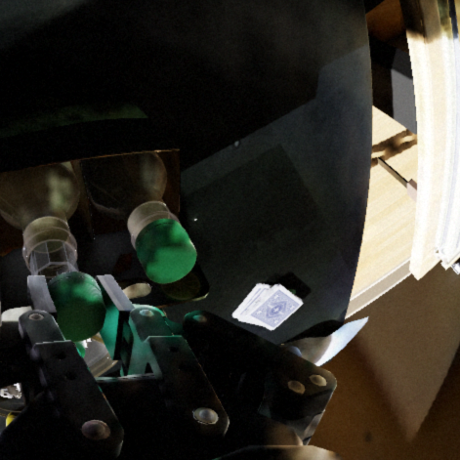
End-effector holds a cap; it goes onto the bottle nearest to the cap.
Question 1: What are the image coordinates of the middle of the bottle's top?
(55, 278)

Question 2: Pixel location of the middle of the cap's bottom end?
(70, 294)

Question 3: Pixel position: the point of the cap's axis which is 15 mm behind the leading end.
(76, 317)

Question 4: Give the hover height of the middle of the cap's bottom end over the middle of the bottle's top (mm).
4.7 mm

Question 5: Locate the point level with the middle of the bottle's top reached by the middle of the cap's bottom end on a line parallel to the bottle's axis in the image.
(68, 286)

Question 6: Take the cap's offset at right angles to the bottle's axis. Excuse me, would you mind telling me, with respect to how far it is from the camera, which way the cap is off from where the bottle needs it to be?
Too far from the camera

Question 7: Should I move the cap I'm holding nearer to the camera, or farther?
I should move it nearer.

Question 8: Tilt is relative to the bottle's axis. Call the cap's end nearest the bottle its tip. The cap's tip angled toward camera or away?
away

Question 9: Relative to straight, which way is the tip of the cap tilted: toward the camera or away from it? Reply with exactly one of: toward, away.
away

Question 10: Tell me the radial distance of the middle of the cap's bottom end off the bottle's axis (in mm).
8.2 mm
